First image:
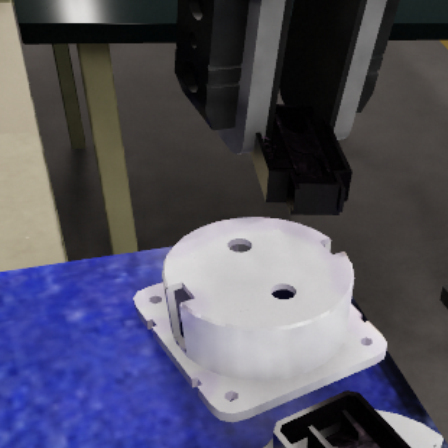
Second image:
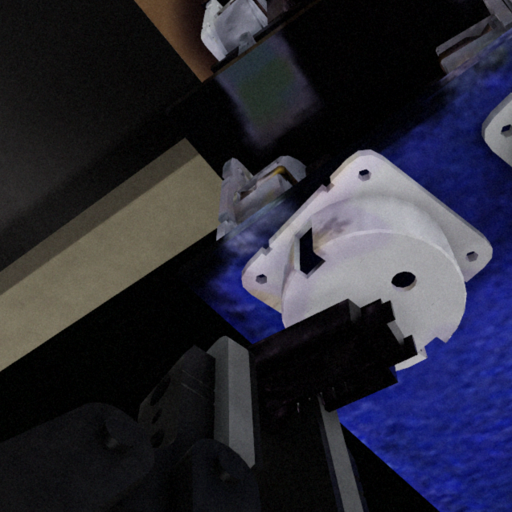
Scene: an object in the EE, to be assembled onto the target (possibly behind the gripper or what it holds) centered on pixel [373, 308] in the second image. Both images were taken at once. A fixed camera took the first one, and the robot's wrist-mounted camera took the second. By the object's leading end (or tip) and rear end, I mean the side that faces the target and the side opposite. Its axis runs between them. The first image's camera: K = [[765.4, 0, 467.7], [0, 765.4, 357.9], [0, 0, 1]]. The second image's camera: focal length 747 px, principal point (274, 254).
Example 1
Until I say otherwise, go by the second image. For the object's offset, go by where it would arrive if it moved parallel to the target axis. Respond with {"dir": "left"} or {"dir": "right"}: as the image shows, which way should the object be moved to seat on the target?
{"dir": "right"}

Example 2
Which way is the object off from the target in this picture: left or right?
left

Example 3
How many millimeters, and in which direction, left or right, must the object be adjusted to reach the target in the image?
13 mm, right

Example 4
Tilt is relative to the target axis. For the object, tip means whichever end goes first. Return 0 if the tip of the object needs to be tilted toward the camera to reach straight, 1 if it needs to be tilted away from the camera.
0

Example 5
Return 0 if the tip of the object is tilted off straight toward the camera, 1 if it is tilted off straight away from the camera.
1

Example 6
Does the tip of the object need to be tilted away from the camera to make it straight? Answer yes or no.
no

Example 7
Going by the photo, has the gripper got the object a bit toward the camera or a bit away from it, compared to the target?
A bit toward the camera, 5 mm.

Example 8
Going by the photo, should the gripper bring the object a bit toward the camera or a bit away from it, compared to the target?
A bit away from the camera, 5 mm.

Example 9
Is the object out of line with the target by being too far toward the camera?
Yes
